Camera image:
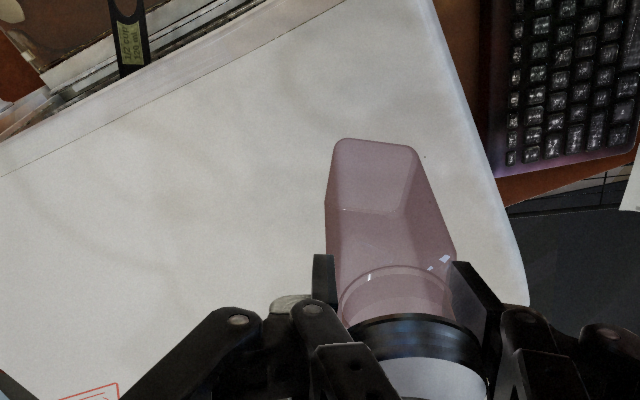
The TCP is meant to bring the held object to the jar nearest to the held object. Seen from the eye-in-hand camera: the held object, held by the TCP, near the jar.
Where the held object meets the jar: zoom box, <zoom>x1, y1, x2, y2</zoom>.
<zoom>280, 130, 550, 400</zoom>
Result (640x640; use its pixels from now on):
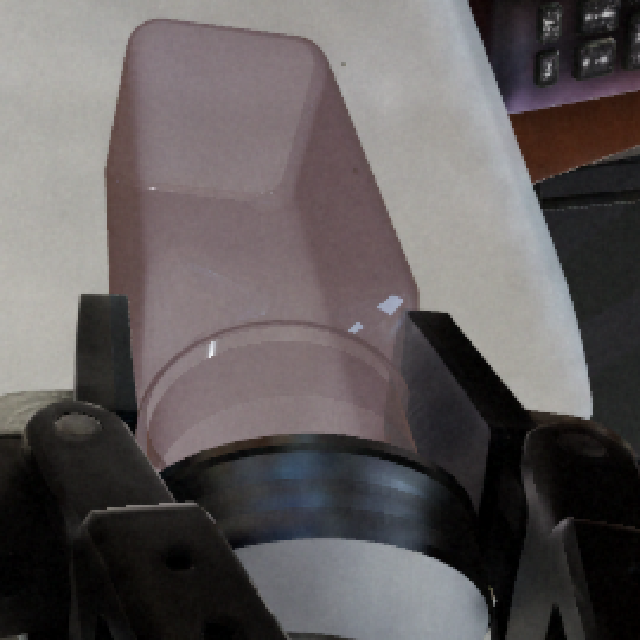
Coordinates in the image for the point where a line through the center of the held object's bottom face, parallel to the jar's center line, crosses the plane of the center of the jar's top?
(280, 457)
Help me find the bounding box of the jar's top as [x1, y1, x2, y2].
[152, 397, 424, 586]
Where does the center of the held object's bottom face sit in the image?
(292, 537)
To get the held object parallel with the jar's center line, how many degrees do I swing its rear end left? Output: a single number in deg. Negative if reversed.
-1.9
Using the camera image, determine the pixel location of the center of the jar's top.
(287, 497)
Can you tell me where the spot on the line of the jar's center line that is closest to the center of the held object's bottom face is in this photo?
(299, 578)
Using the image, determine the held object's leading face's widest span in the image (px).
361
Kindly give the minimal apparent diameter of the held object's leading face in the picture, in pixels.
189
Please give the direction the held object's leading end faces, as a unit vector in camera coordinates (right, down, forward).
[0.03, -0.67, 0.74]
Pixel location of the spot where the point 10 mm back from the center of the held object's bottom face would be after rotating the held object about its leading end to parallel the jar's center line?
(302, 607)
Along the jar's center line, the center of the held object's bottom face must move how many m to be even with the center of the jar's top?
0.0132 m
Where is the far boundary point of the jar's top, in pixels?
(300, 585)
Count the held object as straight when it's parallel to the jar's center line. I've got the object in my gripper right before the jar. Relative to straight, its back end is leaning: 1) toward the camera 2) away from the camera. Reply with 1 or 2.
2
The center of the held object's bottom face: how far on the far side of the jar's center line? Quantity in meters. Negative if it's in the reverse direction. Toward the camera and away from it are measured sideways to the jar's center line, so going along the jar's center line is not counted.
-0.0078
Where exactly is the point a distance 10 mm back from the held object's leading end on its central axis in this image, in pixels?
(300, 615)
